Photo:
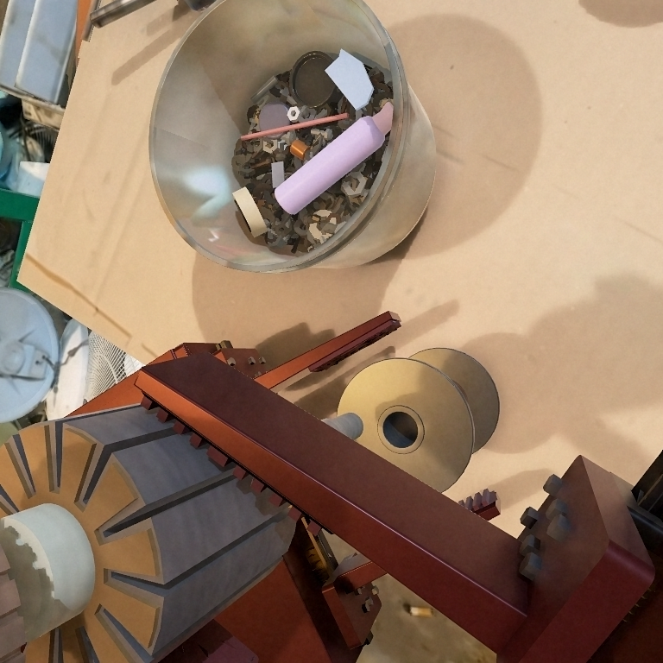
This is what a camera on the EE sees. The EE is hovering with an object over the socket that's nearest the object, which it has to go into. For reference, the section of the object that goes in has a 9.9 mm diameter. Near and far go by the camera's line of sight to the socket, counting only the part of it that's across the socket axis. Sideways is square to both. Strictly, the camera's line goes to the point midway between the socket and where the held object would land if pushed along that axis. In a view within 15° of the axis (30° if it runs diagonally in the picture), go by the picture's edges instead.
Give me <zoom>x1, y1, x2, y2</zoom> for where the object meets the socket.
<zoom>270, 340, 430, 500</zoom>
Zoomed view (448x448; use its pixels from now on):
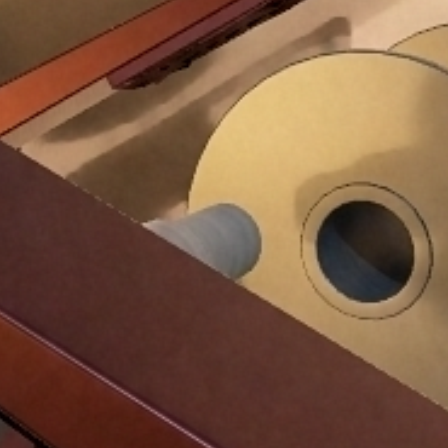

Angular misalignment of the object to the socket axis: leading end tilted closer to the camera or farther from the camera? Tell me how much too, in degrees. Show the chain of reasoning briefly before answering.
Leading end at (230, 239)
10 mm back along its center line: (197, 254)
If it were straight, that would be at (198, 255)
The difference has a component of 0.1 px farther from the camera
At about 7.07 px/mm, that's 0.1 / 7.07 = 0.0 mm
Its rear end leans asin(0.0 / 10) = 0° that way
Final answer: 0 deg

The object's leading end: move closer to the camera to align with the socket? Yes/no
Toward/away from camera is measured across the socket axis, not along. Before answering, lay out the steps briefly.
Leading end at (230, 239), socket at (364, 251)
Gap along the axis ≈ 15.4 mm
Pushed straight in, it lands at (273, 217)
Its miss has a component of 62.8 px farther from the camera
Scale that way ≈ 6.6 px/mm
Offset = 62.8 / 6.6 = 9.5 mm
Final answer: Yes
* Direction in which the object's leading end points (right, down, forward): [0.44, -0.03, 0.90]
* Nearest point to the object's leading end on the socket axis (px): (326, 276)
